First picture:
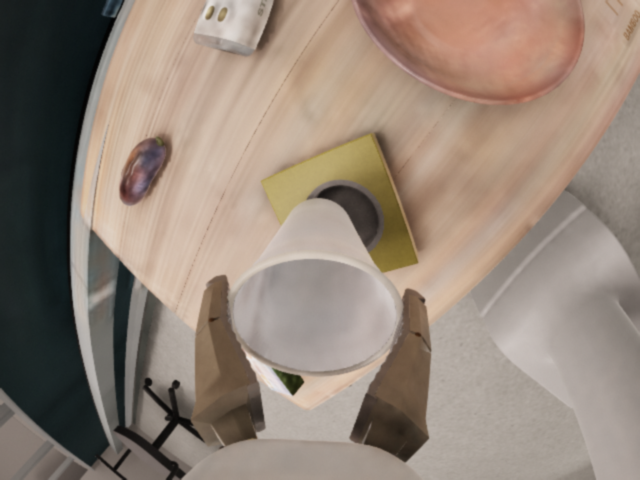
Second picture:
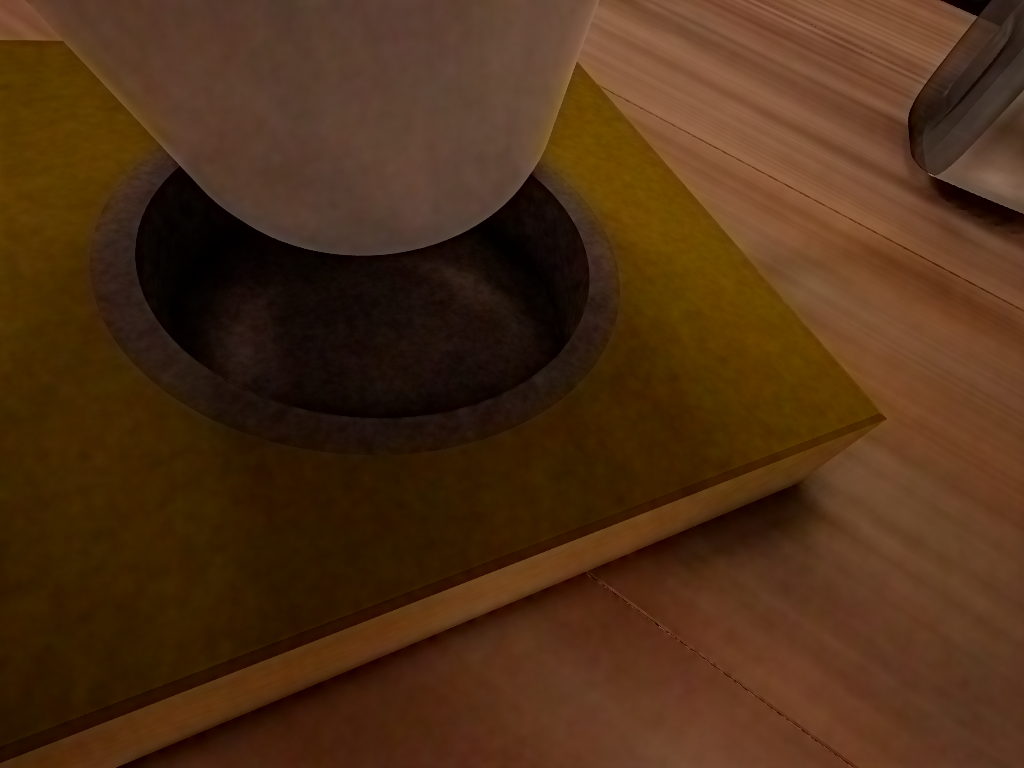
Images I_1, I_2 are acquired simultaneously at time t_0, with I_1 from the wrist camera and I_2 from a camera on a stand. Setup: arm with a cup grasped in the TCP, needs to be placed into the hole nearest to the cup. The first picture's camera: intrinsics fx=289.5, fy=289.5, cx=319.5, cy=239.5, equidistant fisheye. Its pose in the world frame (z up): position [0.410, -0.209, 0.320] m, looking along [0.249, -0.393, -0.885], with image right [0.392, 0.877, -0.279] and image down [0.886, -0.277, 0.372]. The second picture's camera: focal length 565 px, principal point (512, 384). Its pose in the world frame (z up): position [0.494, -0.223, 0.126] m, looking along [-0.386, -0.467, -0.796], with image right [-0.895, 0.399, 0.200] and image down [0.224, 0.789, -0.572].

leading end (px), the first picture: (318, 227)
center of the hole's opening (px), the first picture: (342, 221)
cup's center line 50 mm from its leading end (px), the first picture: (317, 256)
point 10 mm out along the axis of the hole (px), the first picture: (339, 224)
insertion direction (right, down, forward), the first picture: [0.28, -0.37, 0.89]
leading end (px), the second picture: (371, 104)
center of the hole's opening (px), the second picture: (383, 235)
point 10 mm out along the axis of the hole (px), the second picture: (384, 183)
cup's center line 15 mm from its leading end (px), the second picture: (353, 20)
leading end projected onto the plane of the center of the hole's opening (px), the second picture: (370, 157)
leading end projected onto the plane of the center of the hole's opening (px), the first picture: (321, 224)
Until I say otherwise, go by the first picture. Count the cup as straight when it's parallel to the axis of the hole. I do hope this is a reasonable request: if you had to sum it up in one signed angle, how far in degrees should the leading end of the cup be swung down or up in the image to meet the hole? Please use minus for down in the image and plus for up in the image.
-7°
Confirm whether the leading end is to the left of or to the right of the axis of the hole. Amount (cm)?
left, 2.06 cm
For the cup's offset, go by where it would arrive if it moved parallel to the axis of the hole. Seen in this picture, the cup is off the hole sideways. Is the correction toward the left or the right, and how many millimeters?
Toward the right, 20.6 mm
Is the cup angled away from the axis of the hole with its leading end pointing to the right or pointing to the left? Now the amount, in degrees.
left, 15 deg
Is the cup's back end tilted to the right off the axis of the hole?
yes
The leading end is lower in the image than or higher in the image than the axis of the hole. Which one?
lower
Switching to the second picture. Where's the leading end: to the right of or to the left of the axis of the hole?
left
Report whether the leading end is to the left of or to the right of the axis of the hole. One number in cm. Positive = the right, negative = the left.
-0.23
